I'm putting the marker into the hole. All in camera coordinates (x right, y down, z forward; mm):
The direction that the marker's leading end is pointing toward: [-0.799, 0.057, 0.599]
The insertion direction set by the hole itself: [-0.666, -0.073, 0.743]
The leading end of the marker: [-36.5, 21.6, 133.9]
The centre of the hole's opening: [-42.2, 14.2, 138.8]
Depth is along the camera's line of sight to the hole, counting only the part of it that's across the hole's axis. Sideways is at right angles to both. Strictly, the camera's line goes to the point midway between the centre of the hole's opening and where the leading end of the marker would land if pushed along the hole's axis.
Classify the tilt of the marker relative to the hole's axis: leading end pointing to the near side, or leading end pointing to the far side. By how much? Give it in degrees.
7° to the near side
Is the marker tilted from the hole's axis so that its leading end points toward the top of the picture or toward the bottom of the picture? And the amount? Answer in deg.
11° down
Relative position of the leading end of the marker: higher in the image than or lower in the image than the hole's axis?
Lower
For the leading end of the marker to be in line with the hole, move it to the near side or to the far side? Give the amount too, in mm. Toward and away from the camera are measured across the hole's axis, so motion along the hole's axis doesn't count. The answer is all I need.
3.7 mm to the near side
